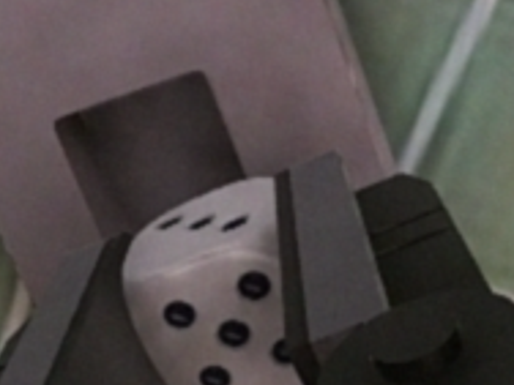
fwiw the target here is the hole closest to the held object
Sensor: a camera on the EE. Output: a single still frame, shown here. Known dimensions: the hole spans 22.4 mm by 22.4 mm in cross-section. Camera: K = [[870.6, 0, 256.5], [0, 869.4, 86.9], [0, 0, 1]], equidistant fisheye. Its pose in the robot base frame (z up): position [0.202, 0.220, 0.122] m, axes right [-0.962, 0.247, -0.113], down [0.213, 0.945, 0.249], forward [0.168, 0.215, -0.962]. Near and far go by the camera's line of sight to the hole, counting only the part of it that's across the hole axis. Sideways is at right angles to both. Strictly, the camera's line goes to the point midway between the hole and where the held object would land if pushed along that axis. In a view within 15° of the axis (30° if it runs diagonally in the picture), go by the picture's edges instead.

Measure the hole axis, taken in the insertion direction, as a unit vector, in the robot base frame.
[0.00, 0.00, -1.00]
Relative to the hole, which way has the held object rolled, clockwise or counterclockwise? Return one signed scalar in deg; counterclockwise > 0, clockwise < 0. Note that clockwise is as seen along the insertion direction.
4
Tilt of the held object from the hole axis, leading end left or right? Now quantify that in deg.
Left, 5°
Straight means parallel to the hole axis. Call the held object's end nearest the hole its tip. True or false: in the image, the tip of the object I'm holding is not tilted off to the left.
False
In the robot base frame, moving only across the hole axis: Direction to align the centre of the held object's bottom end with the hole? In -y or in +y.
-y
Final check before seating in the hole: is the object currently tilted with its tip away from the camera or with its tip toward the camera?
It is tilted with its tip 4° away from the camera.
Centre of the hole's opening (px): (156, 171)
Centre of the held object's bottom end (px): (239, 258)
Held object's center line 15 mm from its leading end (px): (234, 322)
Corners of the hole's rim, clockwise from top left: (50, 120), (203, 67), (264, 222), (114, 266)
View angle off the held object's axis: 25°
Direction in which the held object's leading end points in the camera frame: [0.01, -0.23, 0.97]
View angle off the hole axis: 24°
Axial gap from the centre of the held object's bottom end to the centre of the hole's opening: 19 mm
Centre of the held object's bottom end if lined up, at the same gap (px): (120, 227)
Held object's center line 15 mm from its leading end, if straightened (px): (218, 324)
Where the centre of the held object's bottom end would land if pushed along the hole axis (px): (257, 197)
